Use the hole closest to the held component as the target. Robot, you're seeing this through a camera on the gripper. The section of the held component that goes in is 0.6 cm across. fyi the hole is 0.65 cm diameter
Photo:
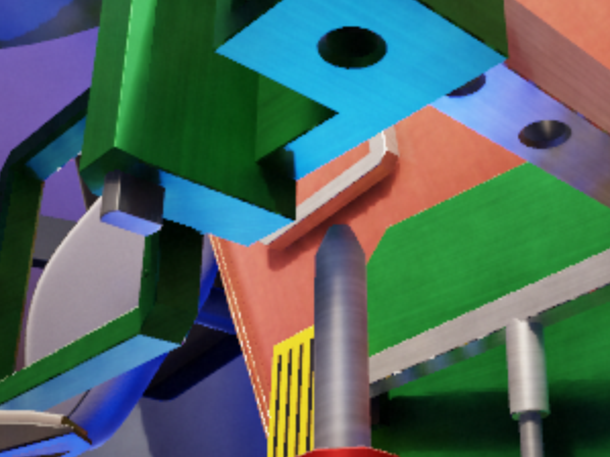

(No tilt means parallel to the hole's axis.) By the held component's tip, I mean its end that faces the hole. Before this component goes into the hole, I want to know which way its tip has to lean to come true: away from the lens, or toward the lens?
Toward the lens
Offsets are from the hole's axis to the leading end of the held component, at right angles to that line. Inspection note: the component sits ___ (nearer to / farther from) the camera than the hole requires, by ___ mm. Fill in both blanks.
Farther from, 7.7 mm
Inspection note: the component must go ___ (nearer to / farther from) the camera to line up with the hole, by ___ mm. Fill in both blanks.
Nearer to, 7.7 mm
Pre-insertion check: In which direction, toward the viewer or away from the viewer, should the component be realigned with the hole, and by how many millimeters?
Toward the viewer, 7.7 mm
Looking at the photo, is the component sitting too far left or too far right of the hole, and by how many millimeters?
Too far left, 1.6 mm
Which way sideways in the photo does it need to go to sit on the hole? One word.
right
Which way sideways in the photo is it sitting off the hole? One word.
left
